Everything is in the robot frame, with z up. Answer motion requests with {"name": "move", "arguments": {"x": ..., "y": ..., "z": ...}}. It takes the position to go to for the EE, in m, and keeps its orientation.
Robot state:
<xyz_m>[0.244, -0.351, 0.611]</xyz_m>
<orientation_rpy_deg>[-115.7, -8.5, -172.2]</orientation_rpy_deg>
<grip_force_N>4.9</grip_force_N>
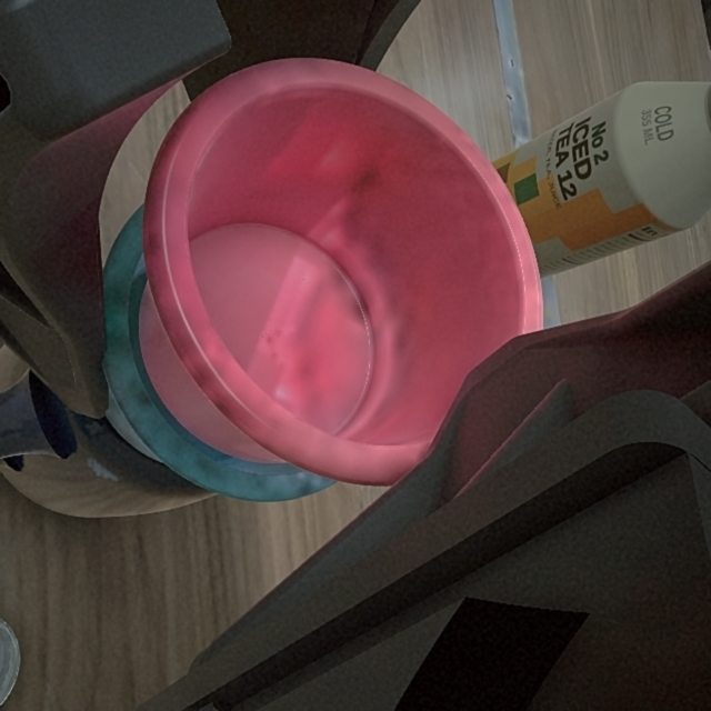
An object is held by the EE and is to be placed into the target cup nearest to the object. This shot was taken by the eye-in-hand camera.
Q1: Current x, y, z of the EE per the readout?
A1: [0.244, -0.351, 0.611]
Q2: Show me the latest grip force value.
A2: 4.9 N
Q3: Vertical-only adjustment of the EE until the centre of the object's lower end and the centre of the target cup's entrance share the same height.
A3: {"name": "move", "arguments": {"x": 0.244, "y": -0.351, "z": 0.604}}
